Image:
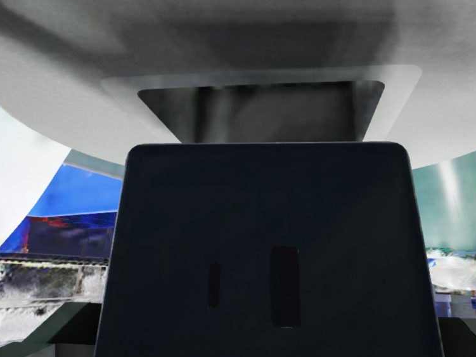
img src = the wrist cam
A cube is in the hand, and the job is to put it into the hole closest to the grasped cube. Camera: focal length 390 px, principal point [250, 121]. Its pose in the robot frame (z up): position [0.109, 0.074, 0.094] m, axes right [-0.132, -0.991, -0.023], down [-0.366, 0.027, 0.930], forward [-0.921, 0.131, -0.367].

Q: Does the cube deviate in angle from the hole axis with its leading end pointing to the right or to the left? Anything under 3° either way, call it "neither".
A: neither
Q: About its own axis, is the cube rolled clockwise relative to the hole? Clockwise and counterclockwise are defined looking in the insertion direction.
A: Yes
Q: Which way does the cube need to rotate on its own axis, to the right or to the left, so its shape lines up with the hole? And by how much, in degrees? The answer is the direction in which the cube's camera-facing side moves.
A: Left, 4.2°
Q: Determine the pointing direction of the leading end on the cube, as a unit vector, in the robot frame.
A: [-0.08, 0.02, -1.00]
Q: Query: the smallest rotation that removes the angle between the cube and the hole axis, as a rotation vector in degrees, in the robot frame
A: [-1, -4, 0]
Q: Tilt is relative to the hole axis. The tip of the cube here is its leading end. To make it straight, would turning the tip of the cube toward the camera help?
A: Yes
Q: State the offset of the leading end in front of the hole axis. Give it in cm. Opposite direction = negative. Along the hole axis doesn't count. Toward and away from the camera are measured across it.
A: 0.96
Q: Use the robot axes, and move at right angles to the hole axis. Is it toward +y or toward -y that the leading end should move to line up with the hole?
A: +y
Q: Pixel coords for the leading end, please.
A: [267, 178]
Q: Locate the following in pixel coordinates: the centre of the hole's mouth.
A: [266, 129]
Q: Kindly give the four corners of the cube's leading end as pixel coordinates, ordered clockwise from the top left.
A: [132, 137], [402, 135], [352, 204], [186, 204]
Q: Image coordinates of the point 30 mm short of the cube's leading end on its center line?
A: [267, 303]
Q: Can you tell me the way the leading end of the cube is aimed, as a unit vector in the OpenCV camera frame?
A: [0.01, -0.90, 0.44]
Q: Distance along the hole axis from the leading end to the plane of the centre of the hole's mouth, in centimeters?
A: 1.74 cm
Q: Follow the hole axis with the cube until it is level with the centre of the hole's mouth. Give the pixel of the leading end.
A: [267, 117]
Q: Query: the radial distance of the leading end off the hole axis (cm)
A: 0.97 cm
